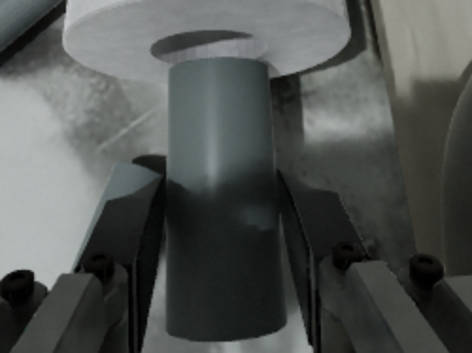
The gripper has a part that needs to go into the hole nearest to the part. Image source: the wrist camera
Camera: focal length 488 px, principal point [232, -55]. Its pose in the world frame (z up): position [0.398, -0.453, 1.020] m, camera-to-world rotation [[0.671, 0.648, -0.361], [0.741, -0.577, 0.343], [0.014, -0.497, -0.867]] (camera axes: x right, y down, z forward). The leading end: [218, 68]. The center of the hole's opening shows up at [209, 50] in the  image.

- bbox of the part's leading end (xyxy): [168, 56, 267, 78]
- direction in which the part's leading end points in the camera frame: [-0.04, -0.90, 0.44]
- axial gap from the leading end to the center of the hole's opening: 1.3 mm
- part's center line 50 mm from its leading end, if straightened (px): [223, 247]

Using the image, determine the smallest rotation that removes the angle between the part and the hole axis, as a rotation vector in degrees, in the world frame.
[-2, -3, 0]

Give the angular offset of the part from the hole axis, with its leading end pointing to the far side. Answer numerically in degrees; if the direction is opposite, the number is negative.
-3

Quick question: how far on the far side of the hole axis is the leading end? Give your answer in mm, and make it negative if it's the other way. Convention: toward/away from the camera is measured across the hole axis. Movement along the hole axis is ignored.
15.8

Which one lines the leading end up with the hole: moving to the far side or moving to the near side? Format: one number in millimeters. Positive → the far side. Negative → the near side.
-15.8

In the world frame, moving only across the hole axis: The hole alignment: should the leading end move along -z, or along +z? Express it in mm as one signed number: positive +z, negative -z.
15.9

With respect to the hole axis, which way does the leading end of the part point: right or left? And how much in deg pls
0°
